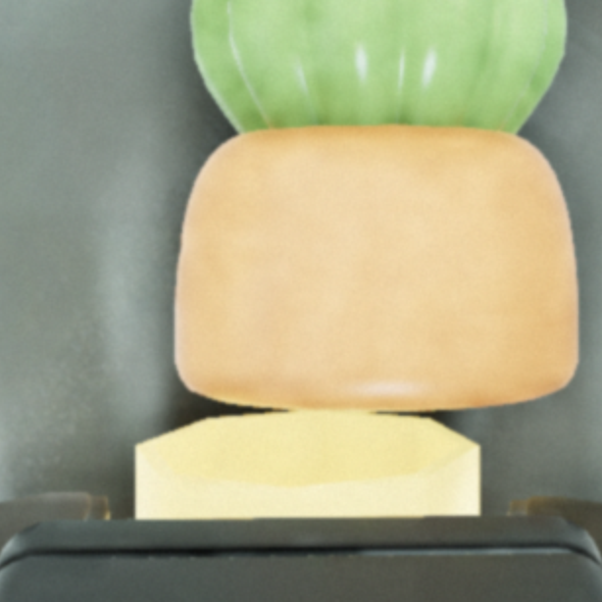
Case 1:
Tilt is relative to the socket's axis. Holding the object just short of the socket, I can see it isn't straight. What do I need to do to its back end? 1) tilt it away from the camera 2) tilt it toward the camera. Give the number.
2
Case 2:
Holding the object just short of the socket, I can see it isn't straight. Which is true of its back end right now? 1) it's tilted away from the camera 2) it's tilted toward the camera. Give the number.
1
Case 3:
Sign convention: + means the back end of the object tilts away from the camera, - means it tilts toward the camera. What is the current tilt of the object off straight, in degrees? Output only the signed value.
+5
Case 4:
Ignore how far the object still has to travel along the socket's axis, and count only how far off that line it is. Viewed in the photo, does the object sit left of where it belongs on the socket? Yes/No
Yes
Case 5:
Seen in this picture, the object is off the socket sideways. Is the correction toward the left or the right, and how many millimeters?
Toward the right, 6.4 mm
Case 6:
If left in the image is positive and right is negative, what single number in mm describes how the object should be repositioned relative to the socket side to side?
-6.4 mm
